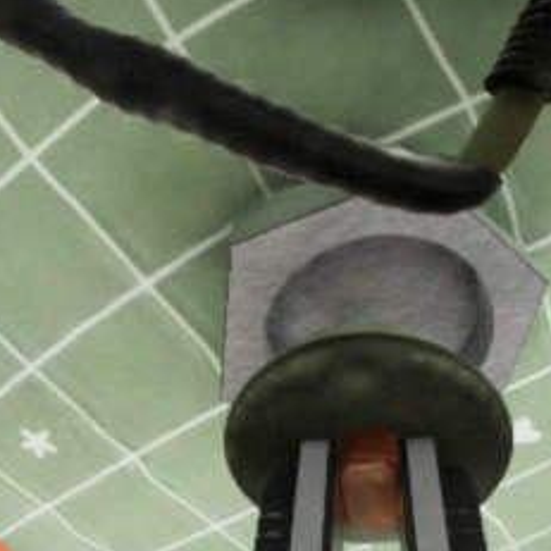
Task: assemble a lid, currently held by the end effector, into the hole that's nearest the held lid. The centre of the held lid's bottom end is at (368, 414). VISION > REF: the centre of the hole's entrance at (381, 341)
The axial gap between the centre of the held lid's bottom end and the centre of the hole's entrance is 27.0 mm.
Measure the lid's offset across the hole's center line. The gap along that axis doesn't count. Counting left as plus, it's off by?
6.8 mm
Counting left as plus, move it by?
-6.8 mm
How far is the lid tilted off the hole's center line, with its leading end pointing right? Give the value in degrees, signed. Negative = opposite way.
7
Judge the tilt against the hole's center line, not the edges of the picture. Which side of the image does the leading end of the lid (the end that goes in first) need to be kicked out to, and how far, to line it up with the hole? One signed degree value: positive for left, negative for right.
7°
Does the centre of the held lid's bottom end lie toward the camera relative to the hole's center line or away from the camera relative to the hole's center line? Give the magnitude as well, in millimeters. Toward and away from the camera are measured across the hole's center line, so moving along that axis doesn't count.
toward, 1.8 mm
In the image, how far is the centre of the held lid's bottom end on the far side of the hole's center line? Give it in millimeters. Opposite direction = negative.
-1.8
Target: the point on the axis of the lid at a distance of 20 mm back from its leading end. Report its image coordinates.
(369, 484)
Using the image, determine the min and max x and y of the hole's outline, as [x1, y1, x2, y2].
[262, 234, 494, 428]
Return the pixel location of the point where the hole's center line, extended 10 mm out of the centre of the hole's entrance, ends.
(387, 365)
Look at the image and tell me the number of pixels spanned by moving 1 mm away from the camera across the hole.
3.2
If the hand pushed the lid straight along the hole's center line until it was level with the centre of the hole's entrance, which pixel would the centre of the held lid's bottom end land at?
(353, 342)
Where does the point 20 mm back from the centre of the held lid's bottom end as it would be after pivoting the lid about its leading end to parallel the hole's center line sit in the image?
(382, 483)
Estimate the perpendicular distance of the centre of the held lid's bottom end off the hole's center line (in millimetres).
7.0 mm
